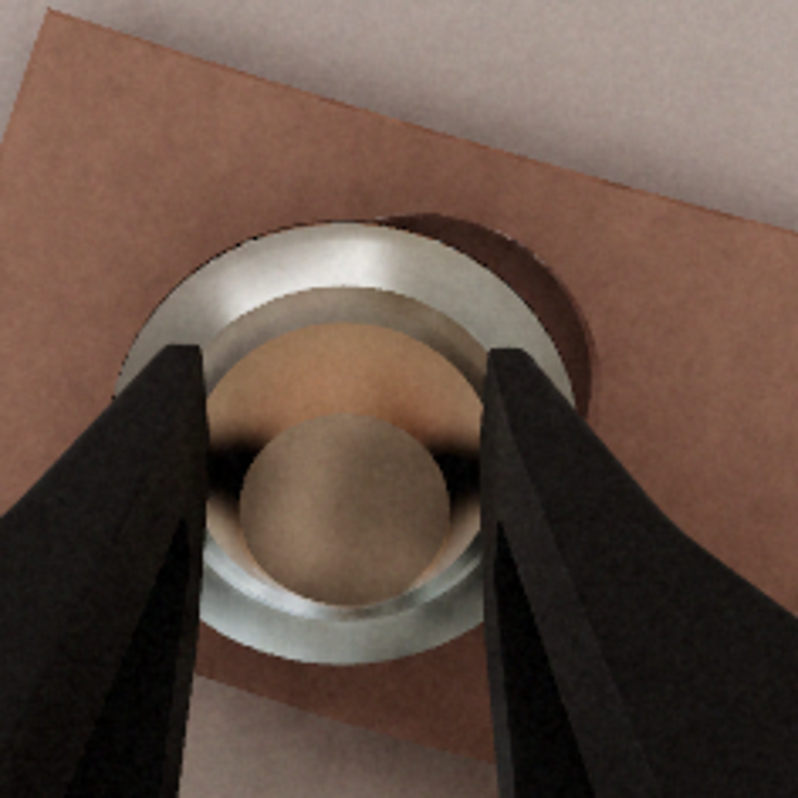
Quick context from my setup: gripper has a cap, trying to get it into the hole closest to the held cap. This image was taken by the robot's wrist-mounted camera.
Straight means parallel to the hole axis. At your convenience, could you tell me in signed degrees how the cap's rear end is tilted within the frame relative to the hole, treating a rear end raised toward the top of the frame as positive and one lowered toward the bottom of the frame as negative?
-6°
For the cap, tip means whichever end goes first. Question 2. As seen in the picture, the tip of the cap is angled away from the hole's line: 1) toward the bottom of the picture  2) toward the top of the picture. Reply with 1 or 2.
2
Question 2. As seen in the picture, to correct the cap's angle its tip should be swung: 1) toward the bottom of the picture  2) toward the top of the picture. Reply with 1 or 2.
1
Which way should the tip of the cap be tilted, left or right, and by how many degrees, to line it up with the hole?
Right, 5 degrees
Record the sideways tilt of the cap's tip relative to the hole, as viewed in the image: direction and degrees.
Left, 5°
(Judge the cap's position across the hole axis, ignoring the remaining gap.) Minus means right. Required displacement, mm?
-6.3 mm
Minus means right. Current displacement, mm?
6.3 mm
